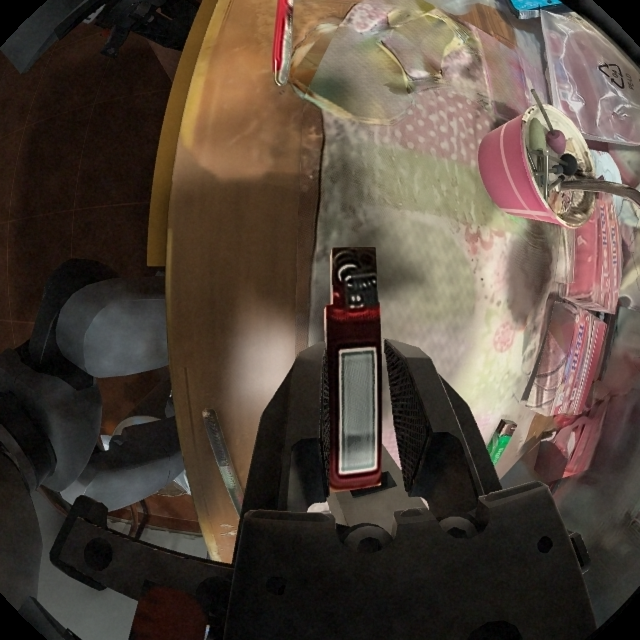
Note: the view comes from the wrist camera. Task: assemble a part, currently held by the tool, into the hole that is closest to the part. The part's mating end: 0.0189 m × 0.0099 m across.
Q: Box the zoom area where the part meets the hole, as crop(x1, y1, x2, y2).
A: crop(160, 240, 500, 580)
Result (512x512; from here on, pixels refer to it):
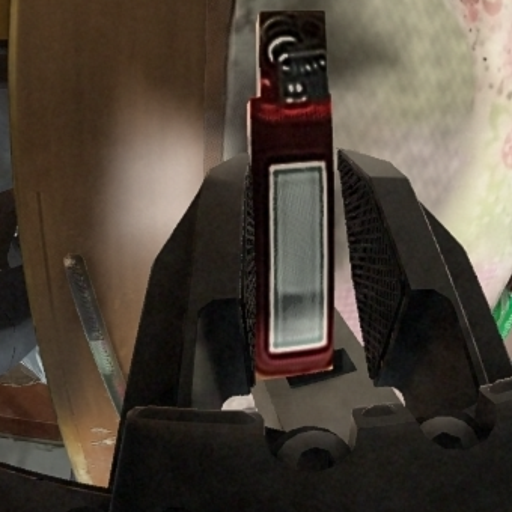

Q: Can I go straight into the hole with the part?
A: Not yet. Swing the part's rear end 20 degrees toward the camera, pivoting on its leading end. Twist it 7 degrees counterclockwise, as seen from its rear end. Move the part 7 mm right and 11 mm away from the camera. Then guide it straight in.

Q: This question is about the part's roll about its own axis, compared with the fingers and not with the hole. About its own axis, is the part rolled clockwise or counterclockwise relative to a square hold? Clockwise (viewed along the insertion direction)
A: Counterclockwise

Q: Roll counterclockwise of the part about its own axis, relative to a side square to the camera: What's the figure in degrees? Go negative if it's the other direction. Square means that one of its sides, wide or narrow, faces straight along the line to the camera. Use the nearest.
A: 10
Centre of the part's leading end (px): (291, 370)
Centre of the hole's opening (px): (318, 367)
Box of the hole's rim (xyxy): [279, 347, 358, 389]
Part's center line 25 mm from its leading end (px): (290, 275)
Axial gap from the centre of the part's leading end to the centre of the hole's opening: 11 mm
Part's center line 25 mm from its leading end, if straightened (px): (288, 292)
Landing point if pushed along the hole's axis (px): (291, 397)
